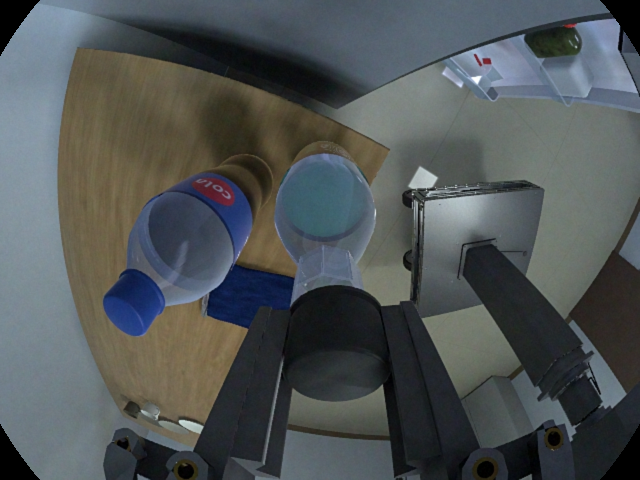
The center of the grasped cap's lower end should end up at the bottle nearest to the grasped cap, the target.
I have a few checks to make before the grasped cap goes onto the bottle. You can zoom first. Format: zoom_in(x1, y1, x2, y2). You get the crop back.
zoom_in(220, 250, 400, 430)
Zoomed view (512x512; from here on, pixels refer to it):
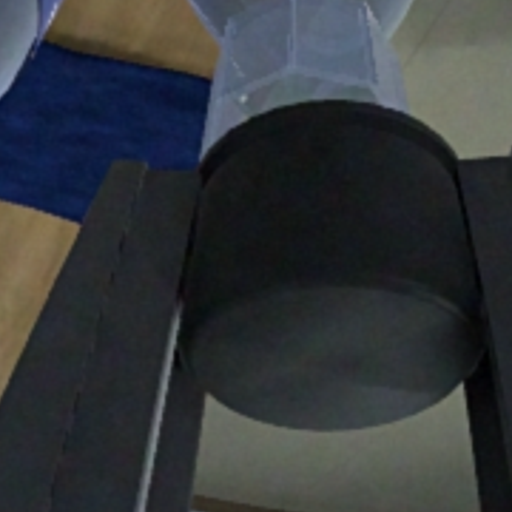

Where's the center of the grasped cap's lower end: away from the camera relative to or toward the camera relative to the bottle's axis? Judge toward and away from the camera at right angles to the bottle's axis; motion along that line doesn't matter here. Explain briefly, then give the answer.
Leading end at (329, 209), bottle at (305, 152)
Gap along the axis ≈ 10.0 mm
Pushed straight on, it lands at (326, 160)
Its miss has a component of 9.0 px away from the camera
Scale that way ≈ 5.05 px/mm
Offset = 9.0 / 5.05 = 1.8 mm
=> Away

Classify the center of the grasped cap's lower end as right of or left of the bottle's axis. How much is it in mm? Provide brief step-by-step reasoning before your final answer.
Leading end at (329, 209), bottle at (305, 152)
Gap along the axis ≈ 10.0 mm
Pushed straight on, it lands at (326, 160)
Its miss has a component of 20.3 px right
Scale that way ≈ 6.87 px/mm
Offset = 20.3 / 6.87 = 3.0 mm
=> 3.0 mm right

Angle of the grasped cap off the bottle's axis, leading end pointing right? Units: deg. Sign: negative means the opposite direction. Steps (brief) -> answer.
Leading end at (329, 209)
20 mm back along its center line: (332, 328)
If it were straight, that would be at (335, 329)
The difference has a component of 3.3 px left
At about 8.64 px/mm, that's 3.3 / 8.64 = 0.4 mm
Its tail end leans asin(0.4 / 20) = 1° that way, so its leading end points right
=> 1
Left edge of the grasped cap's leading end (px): (190, 211)
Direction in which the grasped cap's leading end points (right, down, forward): [0.02, -0.45, 0.89]
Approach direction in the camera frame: [0.01, -0.46, 0.89]
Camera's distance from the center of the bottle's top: 10.6 cm
